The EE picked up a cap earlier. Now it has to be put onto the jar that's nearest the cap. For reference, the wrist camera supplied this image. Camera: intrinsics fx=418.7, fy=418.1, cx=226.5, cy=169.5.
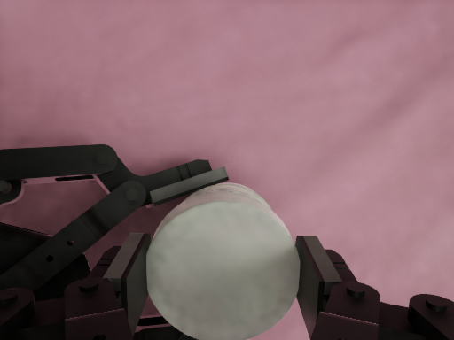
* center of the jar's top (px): [222, 245]
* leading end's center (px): [222, 259]
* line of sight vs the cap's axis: 26.0 deg
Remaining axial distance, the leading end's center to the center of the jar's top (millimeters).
Can't tell exactly when looking along the axis: about 2 to 19 mm. A side view would help.
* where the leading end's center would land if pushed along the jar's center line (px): [222, 254]
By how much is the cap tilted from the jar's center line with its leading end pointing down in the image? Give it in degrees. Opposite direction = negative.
-14.1
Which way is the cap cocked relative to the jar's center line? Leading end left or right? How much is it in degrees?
right, 1.1 deg
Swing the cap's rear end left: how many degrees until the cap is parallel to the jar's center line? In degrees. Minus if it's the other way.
-1.1
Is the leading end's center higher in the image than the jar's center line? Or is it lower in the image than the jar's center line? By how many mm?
lower, 4 mm
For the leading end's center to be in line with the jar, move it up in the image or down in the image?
up
